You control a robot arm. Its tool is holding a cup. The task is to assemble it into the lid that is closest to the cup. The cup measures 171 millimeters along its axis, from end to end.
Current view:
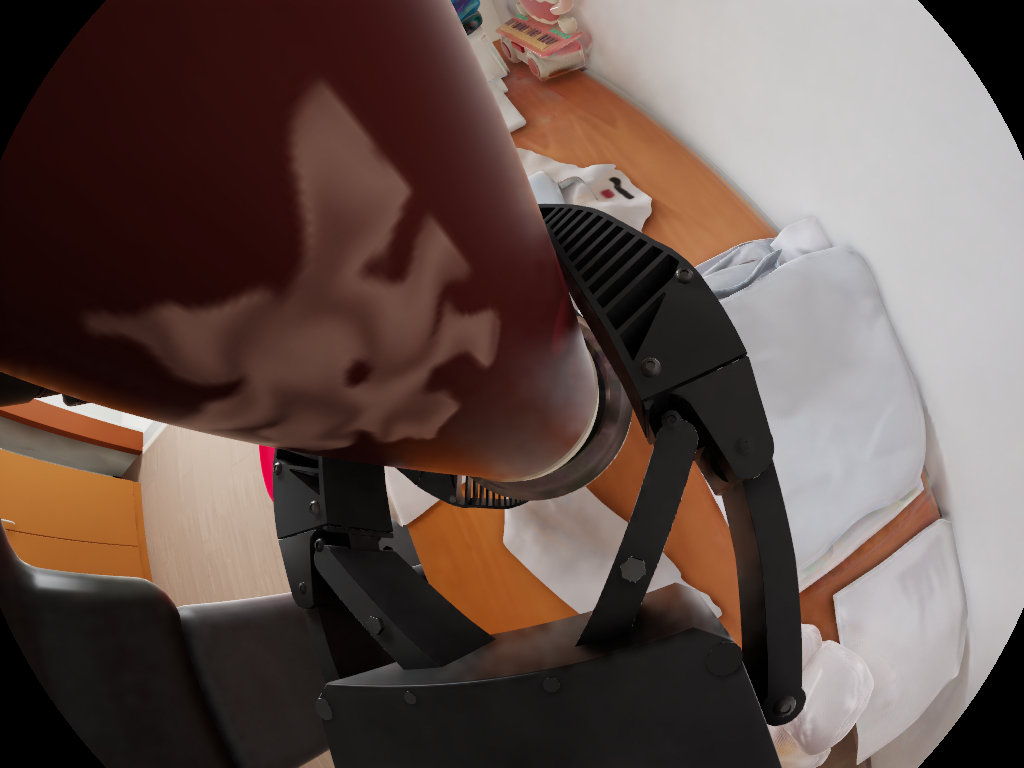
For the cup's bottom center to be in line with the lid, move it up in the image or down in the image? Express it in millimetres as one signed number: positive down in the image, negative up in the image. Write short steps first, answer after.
Bottom at (518, 400), lid at (528, 395)
Gap along the axis ≈ 14.9 mm
Pushed straight in, it lands at (528, 408)
Its miss has a component of 13.3 px down in the image
Scale that way ≈ 2.24 px/mm
Offset = 13.3 / 2.24 = 5.9 mm
So: -5.9
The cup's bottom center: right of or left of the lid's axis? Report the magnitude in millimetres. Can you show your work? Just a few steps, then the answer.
Bottom at (518, 400), lid at (528, 395)
Gap along the axis ≈ 14.9 mm
Pushed straight in, it lands at (528, 408)
Its miss has a component of 0.4 px left
Scale that way ≈ 2.24 px/mm
Offset = 0.4 / 2.24 = 0.2 mm
So: 0.2 mm left
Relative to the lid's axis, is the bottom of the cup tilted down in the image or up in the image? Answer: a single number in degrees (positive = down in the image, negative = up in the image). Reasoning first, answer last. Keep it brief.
Bottom at (518, 400)
50 mm back along its center line: (457, 350)
If it were straight, that would be at (470, 357)
The difference has a component of 8.4 px up in the image
At about 3.31 px/mm, that's 8.4 / 3.31 = 2.5 mm
Its top leans asin(2.5 / 50) = 3° that way, so its bottom points down in the image
So: 3
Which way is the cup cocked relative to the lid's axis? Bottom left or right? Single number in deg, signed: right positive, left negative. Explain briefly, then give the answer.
Bottom at (518, 400)
50 mm back along its center line: (457, 350)
If it were straight, that would be at (470, 357)
The difference has a component of 13.0 px left
At about 3.28 px/mm, that's 13.0 / 3.28 = 4.0 mm
Its top leans asin(4.0 / 50) = 5° that way, so its bottom points right
So: 5
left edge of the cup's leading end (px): (448, 407)
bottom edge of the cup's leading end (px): (517, 481)
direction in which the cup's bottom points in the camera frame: [0.36, 0.32, 0.88]
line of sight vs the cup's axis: 26°
